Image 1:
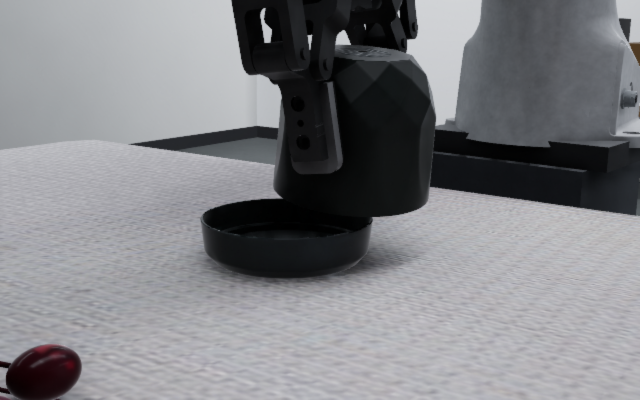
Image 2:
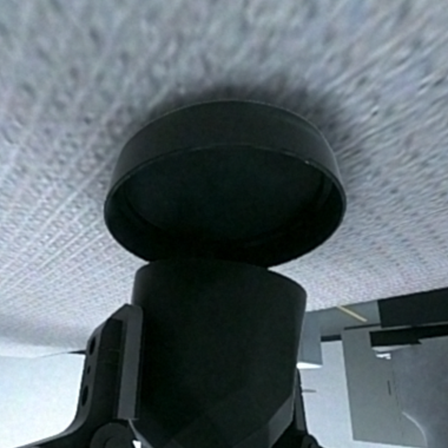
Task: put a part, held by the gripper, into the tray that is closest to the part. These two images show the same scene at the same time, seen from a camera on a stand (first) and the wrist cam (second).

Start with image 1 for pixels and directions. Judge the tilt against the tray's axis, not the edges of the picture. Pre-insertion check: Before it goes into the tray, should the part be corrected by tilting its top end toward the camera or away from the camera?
Its top end should be tilted 7° away from the camera.
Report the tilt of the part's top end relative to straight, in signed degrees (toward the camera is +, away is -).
+7°
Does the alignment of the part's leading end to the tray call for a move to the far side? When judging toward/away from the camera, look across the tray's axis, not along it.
No
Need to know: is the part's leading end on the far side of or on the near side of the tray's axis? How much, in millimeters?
Far side, 6.2 mm
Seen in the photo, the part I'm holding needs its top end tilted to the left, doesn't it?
Yes
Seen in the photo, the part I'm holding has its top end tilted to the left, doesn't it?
No
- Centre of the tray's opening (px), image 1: [286, 216]
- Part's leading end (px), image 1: [350, 189]
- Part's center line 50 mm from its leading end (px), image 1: [359, 86]
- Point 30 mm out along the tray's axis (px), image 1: [287, 154]
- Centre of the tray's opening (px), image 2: [220, 231]
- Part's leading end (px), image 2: [217, 291]
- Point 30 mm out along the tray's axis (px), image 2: [220, 312]
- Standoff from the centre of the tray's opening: 12.2 mm
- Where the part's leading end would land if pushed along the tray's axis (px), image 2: [217, 266]
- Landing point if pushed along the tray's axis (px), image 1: [350, 214]
